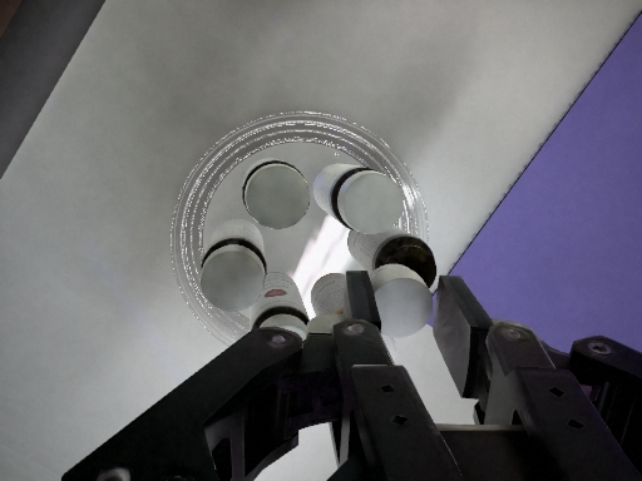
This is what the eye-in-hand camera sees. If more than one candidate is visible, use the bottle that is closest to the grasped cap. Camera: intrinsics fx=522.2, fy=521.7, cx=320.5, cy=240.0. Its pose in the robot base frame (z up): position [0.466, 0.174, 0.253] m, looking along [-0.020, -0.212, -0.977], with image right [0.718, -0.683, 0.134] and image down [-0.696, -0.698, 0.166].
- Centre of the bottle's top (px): x=412, y=272
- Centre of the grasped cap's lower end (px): x=391, y=291
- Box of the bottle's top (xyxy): [388, 247, 436, 296]
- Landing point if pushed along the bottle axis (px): x=381, y=282
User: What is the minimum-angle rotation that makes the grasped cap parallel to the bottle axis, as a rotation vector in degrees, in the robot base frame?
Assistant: [-5, 6, 0]
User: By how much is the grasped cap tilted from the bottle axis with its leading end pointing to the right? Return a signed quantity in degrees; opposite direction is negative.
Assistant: 1
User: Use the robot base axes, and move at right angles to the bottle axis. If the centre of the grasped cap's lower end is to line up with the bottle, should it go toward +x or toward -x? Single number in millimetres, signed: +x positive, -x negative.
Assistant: 10.8
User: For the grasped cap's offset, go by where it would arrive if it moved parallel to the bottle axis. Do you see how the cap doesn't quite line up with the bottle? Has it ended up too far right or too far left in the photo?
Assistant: It's ended up too far left.
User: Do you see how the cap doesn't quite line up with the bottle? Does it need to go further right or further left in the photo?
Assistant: It needs to go further right.
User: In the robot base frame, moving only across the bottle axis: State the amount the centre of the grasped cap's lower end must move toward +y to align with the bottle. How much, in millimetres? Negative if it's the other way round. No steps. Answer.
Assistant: -5.3
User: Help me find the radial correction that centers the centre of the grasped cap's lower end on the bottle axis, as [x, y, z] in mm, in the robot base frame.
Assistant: [10.8, -5.3, 0.0]
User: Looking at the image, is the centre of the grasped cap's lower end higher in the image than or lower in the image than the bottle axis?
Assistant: Lower
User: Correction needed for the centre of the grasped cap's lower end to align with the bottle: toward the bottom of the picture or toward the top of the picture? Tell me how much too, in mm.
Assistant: 3.7 mm up
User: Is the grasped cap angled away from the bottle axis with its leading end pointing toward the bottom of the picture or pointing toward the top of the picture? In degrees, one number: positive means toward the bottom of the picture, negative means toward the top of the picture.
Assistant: -8
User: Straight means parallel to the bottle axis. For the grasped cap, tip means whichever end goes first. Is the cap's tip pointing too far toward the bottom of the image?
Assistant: No
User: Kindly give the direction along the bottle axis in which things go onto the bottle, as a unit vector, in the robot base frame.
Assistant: [0.00, 0.00, -1.00]
